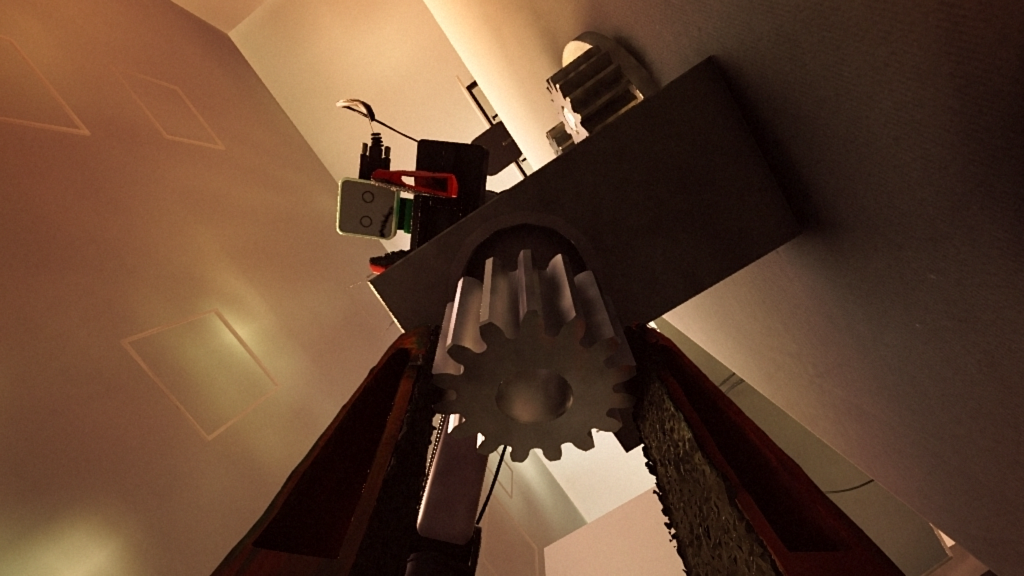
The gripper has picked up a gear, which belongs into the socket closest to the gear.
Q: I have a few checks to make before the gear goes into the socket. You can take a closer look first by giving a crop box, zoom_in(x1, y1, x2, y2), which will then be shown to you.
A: zoom_in(430, 210, 720, 500)
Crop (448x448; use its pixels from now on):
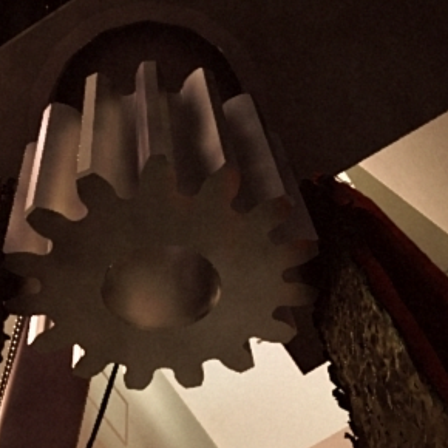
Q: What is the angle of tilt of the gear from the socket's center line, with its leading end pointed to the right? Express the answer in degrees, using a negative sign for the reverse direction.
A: -1.9
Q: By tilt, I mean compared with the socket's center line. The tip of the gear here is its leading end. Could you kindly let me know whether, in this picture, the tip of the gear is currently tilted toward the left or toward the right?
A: The tip is tilted toward the left.
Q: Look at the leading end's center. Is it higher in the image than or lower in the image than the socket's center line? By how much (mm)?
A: 0.7 mm lower
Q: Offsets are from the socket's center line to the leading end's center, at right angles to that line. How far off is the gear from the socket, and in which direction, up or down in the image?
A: 0.7 mm down
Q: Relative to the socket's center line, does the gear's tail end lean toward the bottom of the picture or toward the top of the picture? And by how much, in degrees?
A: 20.6 degrees down
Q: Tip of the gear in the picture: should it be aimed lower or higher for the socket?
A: lower
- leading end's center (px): (152, 175)
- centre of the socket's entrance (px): (148, 125)
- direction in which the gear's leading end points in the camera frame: [-0.01, -0.52, 0.86]
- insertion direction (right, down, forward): [0.03, -0.18, 0.98]
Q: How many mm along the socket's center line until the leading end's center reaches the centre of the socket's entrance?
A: Hard to tell when looking along the axis: probably 38 to 53 mm. A look from the side would help.
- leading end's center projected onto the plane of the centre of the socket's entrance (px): (150, 128)
